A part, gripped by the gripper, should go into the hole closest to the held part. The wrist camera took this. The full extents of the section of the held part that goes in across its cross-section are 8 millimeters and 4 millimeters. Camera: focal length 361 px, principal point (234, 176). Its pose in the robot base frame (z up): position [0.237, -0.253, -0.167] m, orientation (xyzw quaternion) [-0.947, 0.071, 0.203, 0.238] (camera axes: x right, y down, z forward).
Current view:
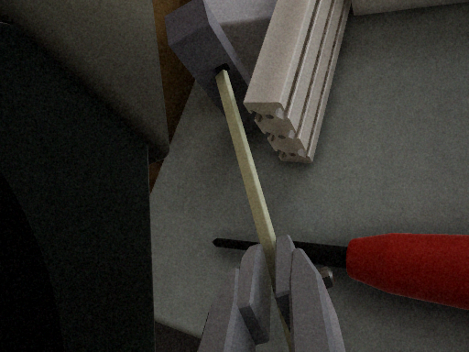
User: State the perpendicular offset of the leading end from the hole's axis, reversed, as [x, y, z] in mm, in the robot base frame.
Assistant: [0.8, 0.1, 0.7]

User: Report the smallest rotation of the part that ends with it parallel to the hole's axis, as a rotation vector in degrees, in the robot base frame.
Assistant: [-6, -1, 0]

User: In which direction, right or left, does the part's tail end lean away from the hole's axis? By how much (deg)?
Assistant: right, 1°

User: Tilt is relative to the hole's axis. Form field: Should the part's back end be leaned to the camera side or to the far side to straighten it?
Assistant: The back end should be leaned 6° to the camera side.

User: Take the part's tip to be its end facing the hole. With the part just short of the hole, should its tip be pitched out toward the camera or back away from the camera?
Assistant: Back away from the camera

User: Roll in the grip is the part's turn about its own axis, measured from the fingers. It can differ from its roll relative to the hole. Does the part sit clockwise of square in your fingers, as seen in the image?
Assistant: No

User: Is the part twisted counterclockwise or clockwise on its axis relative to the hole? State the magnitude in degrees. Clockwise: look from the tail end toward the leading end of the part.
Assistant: counterclockwise, 24°

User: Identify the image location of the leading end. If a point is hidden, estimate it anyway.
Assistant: (220, 73)

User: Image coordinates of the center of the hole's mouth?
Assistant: (221, 69)

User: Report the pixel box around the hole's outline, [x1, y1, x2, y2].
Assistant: [211, 62, 230, 76]

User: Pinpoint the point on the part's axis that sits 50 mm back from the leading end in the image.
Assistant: (240, 141)

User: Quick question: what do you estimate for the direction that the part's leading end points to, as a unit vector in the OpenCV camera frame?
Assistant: [-0.23, -0.87, 0.44]

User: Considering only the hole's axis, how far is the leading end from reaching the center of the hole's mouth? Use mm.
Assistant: 2 mm

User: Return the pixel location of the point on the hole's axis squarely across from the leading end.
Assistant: (221, 72)

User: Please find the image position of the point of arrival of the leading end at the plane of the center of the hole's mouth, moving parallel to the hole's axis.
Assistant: (220, 71)
